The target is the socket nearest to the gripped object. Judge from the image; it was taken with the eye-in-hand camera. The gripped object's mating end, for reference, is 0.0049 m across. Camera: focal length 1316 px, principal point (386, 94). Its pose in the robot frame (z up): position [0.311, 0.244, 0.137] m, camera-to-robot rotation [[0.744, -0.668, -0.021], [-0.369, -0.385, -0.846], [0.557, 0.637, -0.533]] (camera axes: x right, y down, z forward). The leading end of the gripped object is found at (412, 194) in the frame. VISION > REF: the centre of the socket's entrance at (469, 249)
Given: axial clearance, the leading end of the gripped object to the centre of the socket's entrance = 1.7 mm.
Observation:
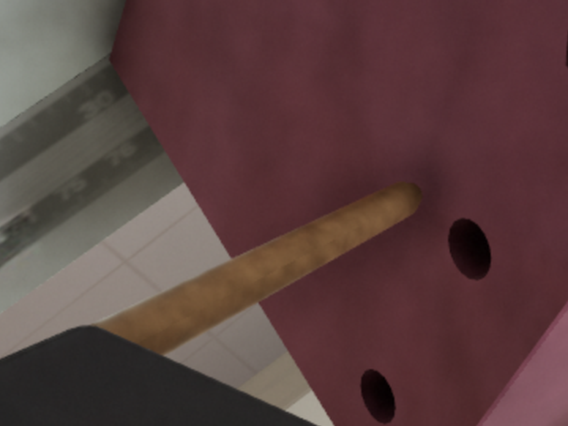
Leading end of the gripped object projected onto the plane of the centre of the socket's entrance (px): (424, 190)

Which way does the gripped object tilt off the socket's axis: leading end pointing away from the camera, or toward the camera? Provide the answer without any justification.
Away
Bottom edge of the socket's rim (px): (479, 280)
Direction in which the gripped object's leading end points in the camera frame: [0.56, -0.22, 0.80]

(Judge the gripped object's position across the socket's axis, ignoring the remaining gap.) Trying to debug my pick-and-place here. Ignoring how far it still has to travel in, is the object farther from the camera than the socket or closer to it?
Farther

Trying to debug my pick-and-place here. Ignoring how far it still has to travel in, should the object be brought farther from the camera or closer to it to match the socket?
Closer
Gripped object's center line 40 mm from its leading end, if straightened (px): (82, 291)
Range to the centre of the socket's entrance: 14.5 cm

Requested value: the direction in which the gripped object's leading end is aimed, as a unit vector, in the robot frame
[0.55, -0.80, -0.25]

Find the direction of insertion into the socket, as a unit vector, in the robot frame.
[0.69, -0.72, 0.00]

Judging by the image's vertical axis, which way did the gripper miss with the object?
Up

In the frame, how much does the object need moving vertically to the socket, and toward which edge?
7.6 mm, toward the bottom edge
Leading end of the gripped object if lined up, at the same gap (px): (457, 253)

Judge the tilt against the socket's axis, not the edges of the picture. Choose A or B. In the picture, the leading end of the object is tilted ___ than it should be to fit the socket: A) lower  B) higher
B

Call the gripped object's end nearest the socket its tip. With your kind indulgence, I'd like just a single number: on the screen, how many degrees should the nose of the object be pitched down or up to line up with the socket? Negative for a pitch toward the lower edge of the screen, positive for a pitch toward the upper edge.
-7°
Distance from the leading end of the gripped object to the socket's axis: 8.9 mm
